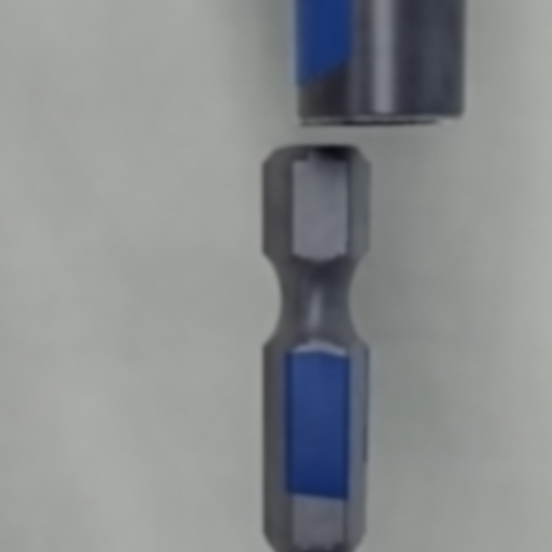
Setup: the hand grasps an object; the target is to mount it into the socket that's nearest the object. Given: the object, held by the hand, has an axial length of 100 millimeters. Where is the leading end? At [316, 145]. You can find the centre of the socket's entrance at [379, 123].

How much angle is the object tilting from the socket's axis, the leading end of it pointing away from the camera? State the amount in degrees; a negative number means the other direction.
+1
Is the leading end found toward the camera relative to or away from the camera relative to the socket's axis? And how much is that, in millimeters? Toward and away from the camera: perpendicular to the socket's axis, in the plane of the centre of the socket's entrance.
Hard to tell from this view: probably between 1 mm toward and 13 mm away. A closer look or another angle would help.
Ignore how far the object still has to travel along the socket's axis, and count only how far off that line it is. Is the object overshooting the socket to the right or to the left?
left
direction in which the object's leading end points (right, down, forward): [-0.01, -0.97, -0.24]
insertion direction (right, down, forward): [-0.02, -0.97, -0.26]
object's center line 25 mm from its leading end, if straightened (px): [317, 525]
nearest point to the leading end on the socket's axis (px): [379, 142]
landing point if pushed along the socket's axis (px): [316, 127]
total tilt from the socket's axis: 1°
